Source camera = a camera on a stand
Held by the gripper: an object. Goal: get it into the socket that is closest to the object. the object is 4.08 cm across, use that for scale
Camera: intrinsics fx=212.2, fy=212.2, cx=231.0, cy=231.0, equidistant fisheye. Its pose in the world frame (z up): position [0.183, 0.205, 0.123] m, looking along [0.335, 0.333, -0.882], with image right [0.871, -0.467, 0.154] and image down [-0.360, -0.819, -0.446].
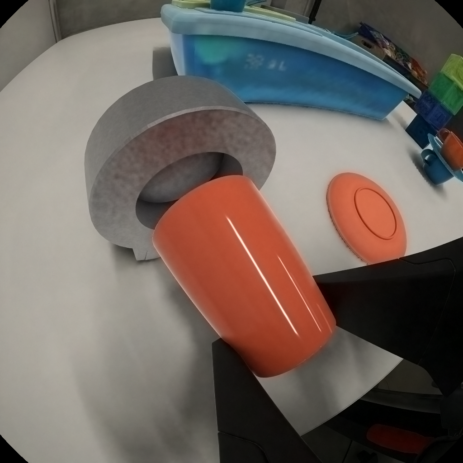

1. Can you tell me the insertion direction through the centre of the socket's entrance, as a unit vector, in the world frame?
[0.00, 1.00, 0.00]

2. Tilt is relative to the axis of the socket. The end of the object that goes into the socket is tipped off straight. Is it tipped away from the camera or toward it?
toward

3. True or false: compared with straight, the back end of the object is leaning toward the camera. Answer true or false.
false

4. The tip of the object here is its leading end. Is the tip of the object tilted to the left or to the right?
The tip is tilted to the left.

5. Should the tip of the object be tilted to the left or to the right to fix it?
The tip should be tilted to the right.

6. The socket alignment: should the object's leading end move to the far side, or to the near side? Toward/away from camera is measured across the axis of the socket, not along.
far side

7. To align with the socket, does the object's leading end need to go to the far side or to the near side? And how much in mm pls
far side, 3.6 mm

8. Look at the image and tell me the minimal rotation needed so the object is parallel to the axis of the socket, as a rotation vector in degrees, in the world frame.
[0, 0, -6]

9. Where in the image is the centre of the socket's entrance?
(192, 197)

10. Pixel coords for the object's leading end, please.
(205, 217)

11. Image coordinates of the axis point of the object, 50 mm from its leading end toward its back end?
(290, 340)

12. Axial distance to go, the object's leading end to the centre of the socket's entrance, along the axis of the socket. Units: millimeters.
12.6 mm

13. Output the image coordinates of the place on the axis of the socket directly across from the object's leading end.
(205, 223)

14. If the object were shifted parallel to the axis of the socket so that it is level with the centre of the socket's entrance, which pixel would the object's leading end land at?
(191, 191)

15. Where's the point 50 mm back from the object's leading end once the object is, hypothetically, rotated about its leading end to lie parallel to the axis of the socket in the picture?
(278, 349)
